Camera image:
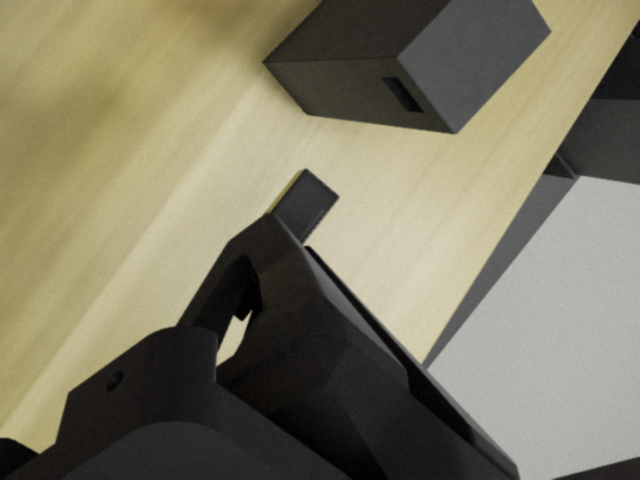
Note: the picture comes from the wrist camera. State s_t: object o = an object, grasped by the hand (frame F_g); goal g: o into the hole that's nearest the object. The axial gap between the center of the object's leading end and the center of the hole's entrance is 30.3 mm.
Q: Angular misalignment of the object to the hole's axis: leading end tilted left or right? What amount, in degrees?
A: Left, 5.3°
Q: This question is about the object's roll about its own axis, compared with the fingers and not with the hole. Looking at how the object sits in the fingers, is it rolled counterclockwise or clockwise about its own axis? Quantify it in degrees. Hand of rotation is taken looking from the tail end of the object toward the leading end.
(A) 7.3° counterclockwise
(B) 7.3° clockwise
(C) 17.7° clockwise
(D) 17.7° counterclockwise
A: D
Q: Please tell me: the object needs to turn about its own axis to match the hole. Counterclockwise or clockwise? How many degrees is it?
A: Clockwise, 13.3°
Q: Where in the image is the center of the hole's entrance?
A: [402, 94]
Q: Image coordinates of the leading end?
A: [319, 183]
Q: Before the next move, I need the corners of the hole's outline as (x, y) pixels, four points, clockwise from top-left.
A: [380, 77], [397, 77], [424, 113], [407, 111]
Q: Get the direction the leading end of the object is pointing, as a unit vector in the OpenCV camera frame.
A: [0.61, -0.78, 0.14]
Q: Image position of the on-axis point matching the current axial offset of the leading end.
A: [320, 180]
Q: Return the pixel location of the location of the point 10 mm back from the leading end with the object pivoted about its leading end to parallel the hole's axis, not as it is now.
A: [291, 212]
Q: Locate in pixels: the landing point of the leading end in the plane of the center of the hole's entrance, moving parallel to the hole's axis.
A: [400, 98]
